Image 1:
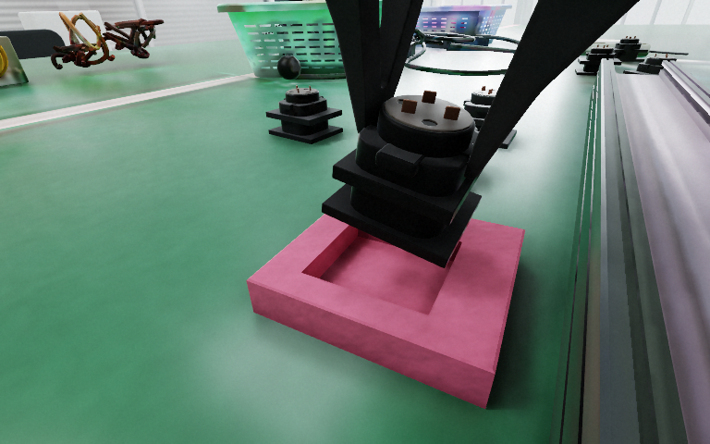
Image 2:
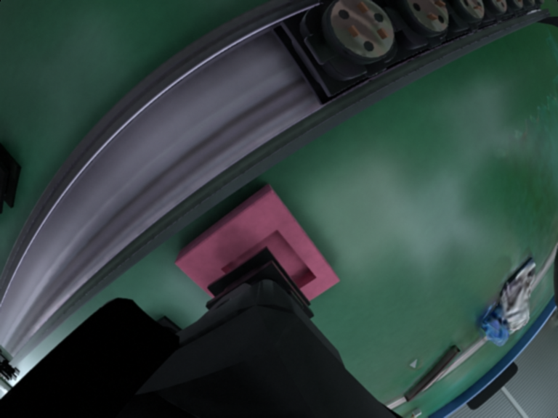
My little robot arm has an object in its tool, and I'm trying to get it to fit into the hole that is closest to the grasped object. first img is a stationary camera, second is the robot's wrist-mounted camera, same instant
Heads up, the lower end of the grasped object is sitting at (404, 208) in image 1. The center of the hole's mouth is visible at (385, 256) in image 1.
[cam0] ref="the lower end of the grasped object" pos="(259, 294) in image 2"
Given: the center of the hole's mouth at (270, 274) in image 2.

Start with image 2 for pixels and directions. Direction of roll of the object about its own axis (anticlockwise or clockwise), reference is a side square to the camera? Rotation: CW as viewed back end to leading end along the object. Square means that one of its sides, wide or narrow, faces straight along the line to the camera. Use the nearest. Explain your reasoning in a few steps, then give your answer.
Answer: Across its leading end, its midline runs from (231, 311) to (289, 275)
Square to the camera, that would run from (224, 295) to (295, 292)
So it's rolled about 34° anticlockwise
Answer: anticlockwise

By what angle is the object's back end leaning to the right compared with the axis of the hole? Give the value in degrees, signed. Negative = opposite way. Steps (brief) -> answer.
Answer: Leading end at (259, 294)
10 mm back along its center line: (260, 303)
If it were straight, that would be at (261, 306)
The difference has a component of 0.6 px to the left
At about 1.87 px/mm, that's 0.6 / 1.87 = 0.3 mm
Its back end leans asin(0.3 / 10) = 2° that way, so its leading end points to the right
Answer: -2

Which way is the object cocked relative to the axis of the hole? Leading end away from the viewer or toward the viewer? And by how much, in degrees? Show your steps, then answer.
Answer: If it were straight, the object would be seen about 40° from end-on
It's seen about 29° from end-on
Its back end leans 40 - 29 = 11° toward the viewer, so its leading end points away from the viewer
Answer: away, 11°

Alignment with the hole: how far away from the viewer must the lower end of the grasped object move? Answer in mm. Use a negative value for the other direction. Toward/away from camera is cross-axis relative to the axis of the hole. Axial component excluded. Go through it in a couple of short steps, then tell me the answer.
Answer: Image 2: leading end at (259, 294), hole at (270, 274)
Image 1: leading end at (404, 208), hole at (385, 256)
Let g be the gap along the axis, d the offset away from image 2's camera, and s the offset to the right in image 2
s ≈ -8.4 mm
In image 2 it looks 10.4 mm out along the axis: 0.58 g + 0.81 d + 0.04 s = 10.4
In image 1 it looks 17.4 mm out along the axis: 0.8 g + 0.47 d - 0.37 s = 17.4
Solving: g = 17.4 mm, d = 0.8 mm
Answer: -0.8
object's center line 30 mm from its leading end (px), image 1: (424, 129)
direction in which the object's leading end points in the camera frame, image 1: [-0.11, 0.77, 0.63]
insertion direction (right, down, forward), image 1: [0.02, 0.86, 0.51]
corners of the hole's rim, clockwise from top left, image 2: (220, 269), (277, 229), (316, 277), (265, 310)
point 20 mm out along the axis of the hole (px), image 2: (274, 294)
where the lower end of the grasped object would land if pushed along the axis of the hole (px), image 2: (257, 277)
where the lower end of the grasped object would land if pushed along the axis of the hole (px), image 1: (402, 248)

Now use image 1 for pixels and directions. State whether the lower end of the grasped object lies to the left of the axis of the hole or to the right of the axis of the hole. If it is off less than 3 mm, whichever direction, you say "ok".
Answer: right

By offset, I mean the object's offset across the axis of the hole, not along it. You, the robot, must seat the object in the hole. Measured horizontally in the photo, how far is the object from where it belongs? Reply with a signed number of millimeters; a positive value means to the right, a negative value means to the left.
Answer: +6.0 mm

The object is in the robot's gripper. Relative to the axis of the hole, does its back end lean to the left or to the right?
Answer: right

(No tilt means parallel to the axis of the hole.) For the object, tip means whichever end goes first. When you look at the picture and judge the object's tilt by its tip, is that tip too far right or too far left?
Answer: The tip is too far left.
